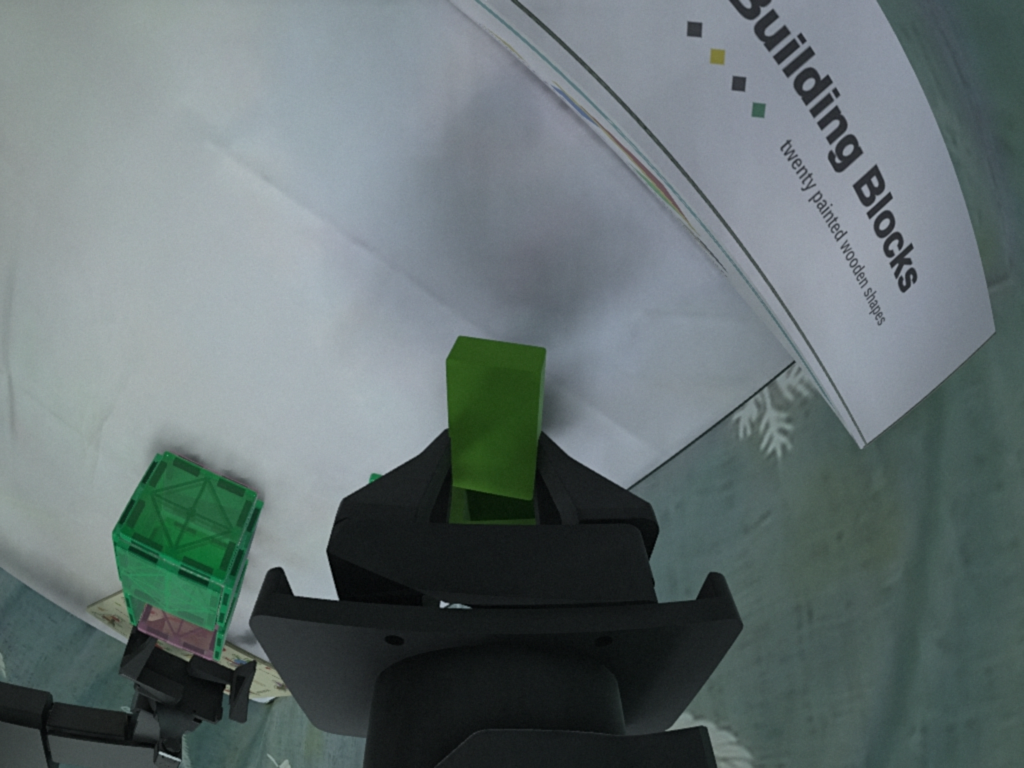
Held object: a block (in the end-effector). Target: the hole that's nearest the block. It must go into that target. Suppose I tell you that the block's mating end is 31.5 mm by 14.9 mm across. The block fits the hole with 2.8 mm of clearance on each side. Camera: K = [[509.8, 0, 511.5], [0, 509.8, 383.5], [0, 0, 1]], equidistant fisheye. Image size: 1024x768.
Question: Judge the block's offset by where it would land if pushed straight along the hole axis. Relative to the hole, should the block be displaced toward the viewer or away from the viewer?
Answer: Away from the viewer

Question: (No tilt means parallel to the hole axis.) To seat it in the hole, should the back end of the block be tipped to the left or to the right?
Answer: left

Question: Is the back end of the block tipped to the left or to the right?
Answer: right

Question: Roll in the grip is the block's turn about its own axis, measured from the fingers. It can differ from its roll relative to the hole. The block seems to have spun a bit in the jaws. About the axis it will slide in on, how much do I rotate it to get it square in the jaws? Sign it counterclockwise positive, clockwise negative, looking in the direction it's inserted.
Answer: 12°

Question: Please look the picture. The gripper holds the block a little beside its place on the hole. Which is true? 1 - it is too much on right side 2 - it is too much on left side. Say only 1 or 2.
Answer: 2

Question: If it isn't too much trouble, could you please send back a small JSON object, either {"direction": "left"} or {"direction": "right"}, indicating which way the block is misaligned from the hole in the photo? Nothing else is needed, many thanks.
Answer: {"direction": "left"}

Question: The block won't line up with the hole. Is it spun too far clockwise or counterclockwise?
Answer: It's spun 11° too far clockwise.

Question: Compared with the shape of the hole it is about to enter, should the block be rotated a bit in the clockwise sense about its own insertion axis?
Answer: No

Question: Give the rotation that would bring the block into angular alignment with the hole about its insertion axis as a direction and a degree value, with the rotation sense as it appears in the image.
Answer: anticlockwise 11 deg
